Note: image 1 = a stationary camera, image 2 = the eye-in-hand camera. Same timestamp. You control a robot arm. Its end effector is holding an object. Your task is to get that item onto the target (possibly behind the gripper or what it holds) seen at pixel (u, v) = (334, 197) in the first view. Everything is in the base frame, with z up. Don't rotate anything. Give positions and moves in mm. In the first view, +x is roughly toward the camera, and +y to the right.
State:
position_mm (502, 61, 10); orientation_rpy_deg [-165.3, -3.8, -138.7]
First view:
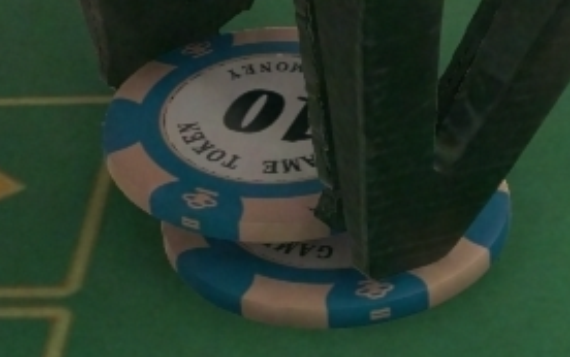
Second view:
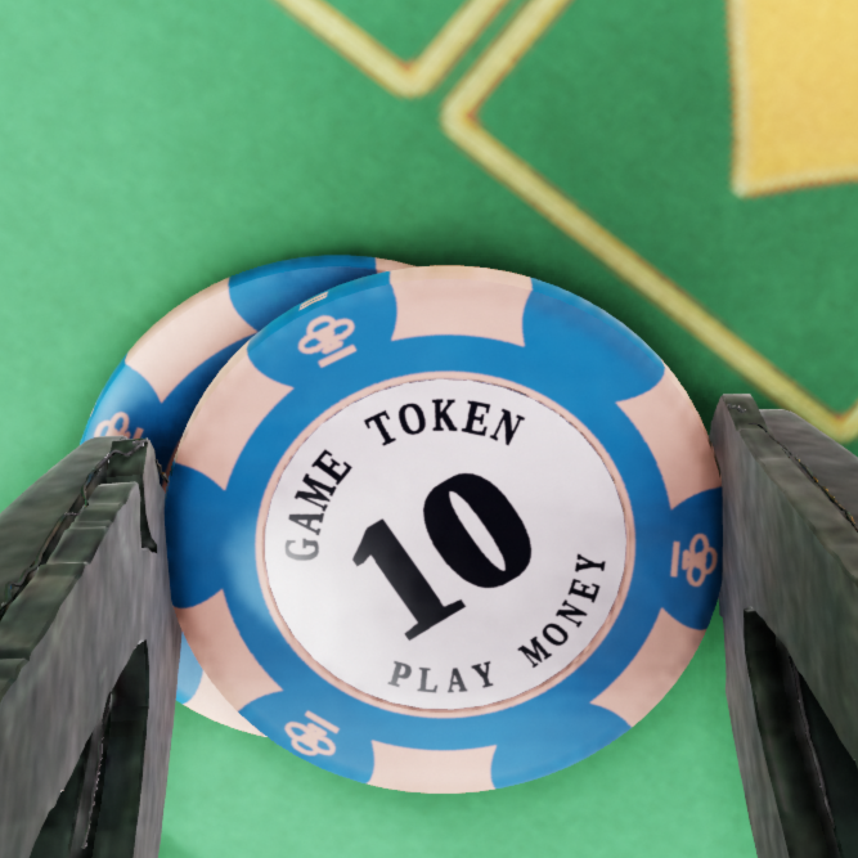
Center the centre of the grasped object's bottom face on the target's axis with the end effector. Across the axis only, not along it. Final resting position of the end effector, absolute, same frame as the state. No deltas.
(507, 68, 10)
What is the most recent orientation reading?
[-165.3, -3.8, -138.7]
